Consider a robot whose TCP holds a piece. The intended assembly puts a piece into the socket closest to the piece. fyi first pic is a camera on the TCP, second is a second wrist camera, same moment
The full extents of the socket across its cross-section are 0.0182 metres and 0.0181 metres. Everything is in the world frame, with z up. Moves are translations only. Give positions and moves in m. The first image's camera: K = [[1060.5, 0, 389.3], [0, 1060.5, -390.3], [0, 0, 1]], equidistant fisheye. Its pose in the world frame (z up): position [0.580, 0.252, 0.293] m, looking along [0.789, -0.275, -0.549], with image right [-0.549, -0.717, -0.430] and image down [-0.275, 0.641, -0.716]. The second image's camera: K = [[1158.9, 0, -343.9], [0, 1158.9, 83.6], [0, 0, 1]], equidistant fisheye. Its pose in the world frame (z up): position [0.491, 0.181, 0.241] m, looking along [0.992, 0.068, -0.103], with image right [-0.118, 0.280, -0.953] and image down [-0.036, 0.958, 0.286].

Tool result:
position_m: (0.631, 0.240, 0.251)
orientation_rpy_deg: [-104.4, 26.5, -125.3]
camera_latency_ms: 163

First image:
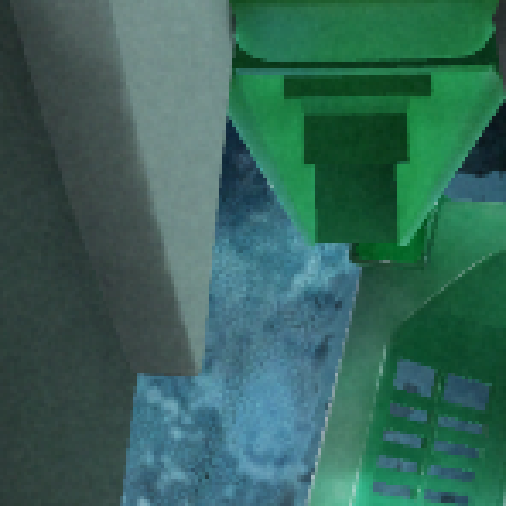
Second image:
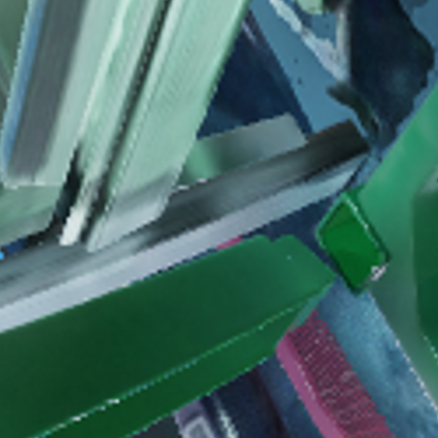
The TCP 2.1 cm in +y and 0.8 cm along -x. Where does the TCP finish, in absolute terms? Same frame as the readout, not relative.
(0.623, 0.261, 0.251)
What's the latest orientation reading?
[-104.4, 26.5, -125.3]
